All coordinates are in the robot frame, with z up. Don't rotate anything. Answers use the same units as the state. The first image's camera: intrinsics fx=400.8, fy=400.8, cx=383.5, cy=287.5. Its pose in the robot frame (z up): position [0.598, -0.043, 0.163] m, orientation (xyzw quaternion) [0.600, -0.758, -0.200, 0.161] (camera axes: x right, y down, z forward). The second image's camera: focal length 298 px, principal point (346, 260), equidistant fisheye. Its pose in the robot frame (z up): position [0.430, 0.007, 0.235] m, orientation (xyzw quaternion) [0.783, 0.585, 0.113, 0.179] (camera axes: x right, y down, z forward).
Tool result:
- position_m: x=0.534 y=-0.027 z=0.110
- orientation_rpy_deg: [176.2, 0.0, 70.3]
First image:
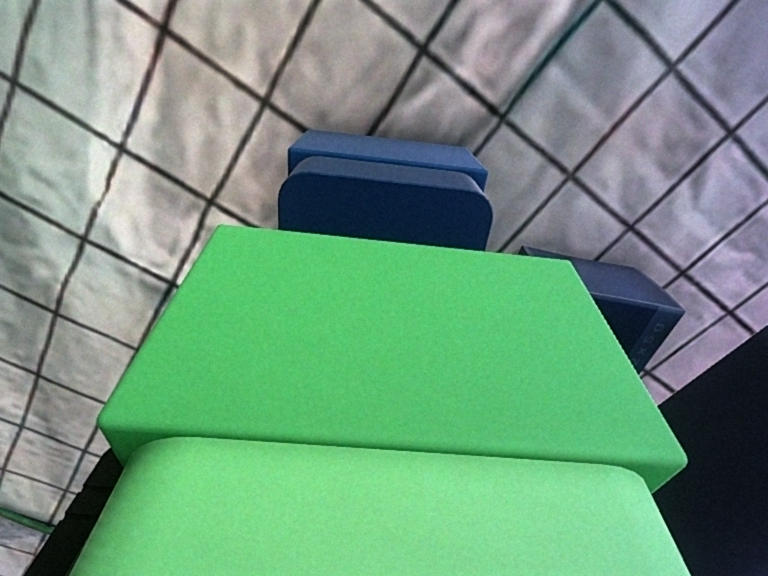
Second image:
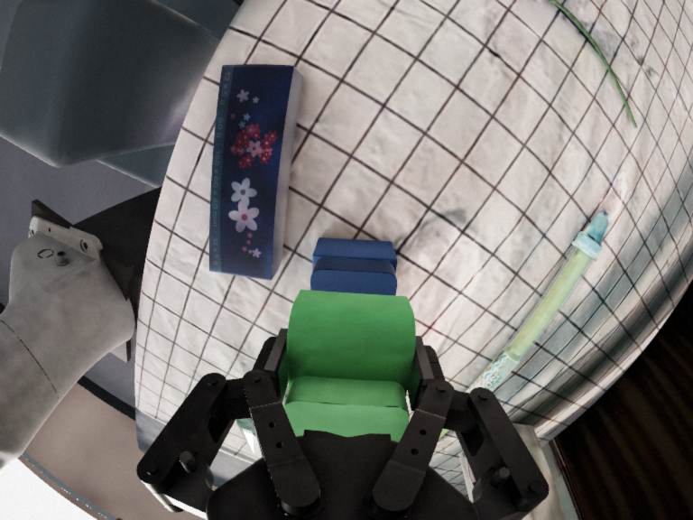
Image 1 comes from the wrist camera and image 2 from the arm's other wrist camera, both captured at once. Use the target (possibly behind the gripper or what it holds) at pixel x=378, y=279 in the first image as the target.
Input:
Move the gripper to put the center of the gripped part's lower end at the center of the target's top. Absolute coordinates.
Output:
x=0.535 y=-0.027 z=0.074

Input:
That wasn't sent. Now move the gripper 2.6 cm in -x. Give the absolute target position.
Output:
x=0.508 y=-0.027 z=0.110

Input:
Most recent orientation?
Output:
[176.2, 0.0, 70.3]
